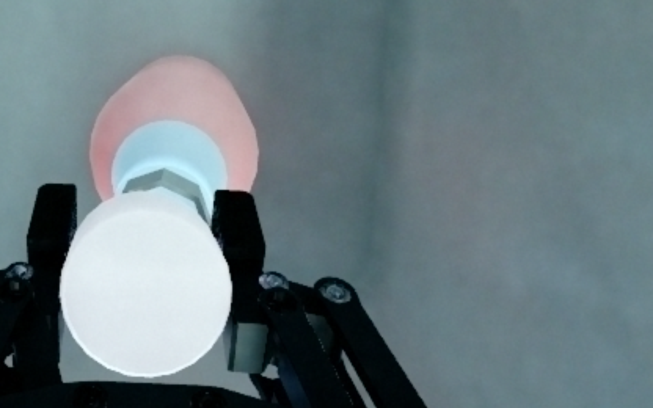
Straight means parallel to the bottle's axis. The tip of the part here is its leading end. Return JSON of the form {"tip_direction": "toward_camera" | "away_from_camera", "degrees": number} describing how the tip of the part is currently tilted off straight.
{"tip_direction": "away_from_camera", "degrees": 6}

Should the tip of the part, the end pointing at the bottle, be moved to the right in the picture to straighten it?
Yes

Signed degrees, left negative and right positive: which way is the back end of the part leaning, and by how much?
+4°

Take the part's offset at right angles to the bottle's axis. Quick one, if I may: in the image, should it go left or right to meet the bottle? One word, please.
right

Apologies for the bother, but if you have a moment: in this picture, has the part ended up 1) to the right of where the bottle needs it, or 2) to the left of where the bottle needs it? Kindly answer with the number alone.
2
